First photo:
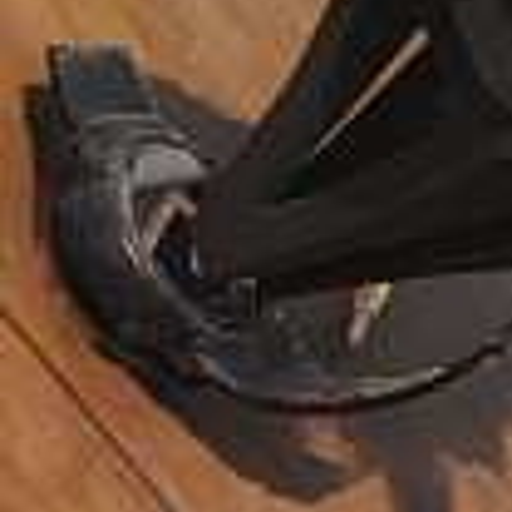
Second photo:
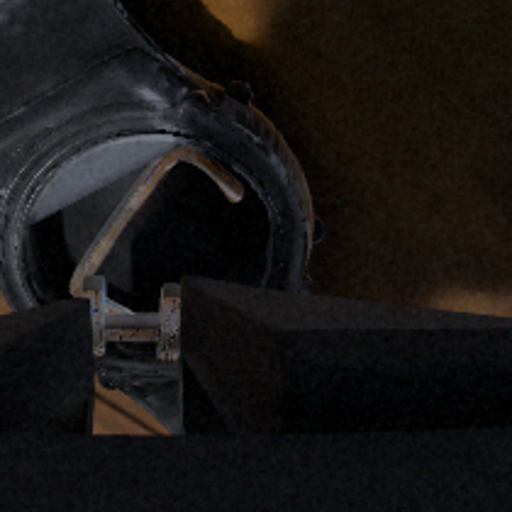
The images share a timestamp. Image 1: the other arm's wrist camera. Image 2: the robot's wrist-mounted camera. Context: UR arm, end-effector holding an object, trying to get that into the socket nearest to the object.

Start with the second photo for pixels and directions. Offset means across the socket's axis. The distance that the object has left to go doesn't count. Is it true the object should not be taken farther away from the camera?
Yes
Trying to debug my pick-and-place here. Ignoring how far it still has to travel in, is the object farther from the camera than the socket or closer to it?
Farther
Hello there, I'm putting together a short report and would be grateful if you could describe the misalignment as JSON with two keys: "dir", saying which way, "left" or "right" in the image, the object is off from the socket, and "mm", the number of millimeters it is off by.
{"dir": "left", "mm": 2}
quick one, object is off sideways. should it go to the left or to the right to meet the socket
to the right
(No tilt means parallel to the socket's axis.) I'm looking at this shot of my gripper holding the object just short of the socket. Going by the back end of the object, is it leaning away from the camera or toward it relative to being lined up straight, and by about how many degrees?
Away from the camera, 6.9°
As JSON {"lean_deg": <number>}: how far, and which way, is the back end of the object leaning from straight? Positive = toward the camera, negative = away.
{"lean_deg": -6.9}
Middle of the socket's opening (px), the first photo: (201, 236)
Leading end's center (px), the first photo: (214, 253)
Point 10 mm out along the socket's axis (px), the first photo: (247, 214)
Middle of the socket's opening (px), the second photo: (149, 258)
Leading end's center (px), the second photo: (132, 312)
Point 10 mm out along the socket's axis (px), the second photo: (148, 296)
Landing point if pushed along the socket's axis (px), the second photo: (133, 298)
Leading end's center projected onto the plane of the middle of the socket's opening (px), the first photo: (197, 262)
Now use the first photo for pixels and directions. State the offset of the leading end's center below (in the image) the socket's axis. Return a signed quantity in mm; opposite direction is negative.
4
